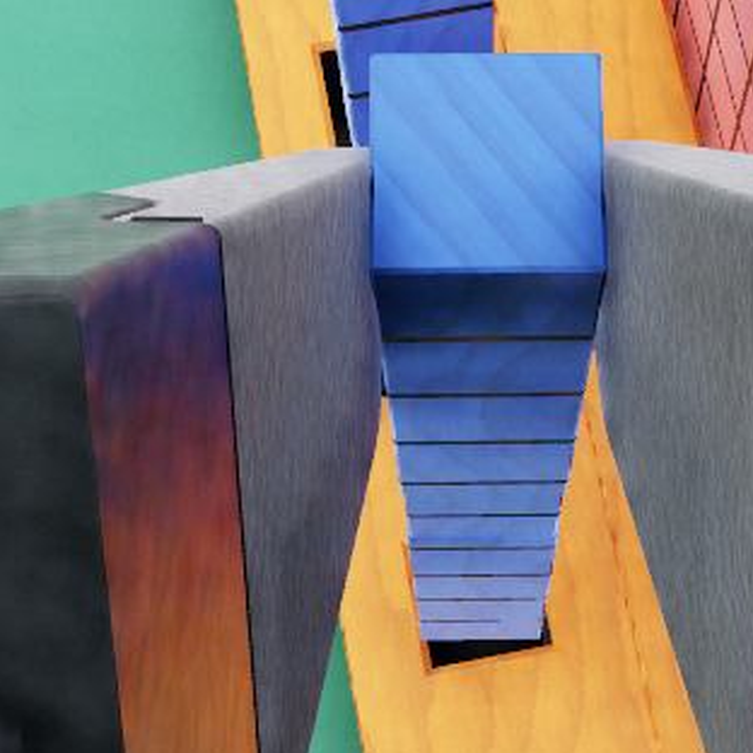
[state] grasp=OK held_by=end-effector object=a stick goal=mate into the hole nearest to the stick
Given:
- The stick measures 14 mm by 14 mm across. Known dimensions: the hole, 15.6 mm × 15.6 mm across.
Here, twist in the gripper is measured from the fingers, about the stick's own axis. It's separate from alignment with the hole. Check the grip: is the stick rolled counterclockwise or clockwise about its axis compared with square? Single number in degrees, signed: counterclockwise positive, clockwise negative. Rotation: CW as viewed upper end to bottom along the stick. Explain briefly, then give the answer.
Across its bottom, its midline runs from (421, 581) to (538, 579)
Square in the fingers, that would run from (421, 582) to (538, 578)
So it's rolled about 1° clockwise
Answer: -1
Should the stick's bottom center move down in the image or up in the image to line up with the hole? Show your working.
Bottom at (480, 580), hole at (480, 594)
Gap along the axis ≈ 17.7 mm
Pushed straight in, it lands at (480, 611)
Its miss has a component of 16.4 px down in the image
Scale that way ≈ 7.88 px/mm
Offset = 16.4 / 7.88 = 2.1 mm
Answer: up
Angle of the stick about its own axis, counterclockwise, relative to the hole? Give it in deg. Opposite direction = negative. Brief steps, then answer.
Across its bottom, its midline runs from (421, 581) to (538, 579)
Matched to the hole, that would run from (422, 591) to (537, 569)
So it's rolled about 10° clockwise
Answer: -10
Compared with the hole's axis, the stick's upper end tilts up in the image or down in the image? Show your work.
Bottom at (480, 580)
50 mm back along its center line: (481, 489)
If it were straight, that would be at (476, 469)
The difference has a component of 19.9 px down in the image
At about 9.97 px/mm, that's 19.9 / 9.97 = 2.0 mm
Its upper end leans asin(2.0 / 50) = 2° that way, so its bottom points up in the image
Answer: down
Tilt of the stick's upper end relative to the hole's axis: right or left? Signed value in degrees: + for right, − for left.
1
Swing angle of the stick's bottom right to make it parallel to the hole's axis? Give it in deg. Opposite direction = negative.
1
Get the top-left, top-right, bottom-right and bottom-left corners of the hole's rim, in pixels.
(405, 544), (531, 520), (557, 645), (429, 671)
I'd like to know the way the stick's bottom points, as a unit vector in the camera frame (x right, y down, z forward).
[-0.01, 0.35, 0.94]
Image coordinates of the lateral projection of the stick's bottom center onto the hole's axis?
(480, 563)
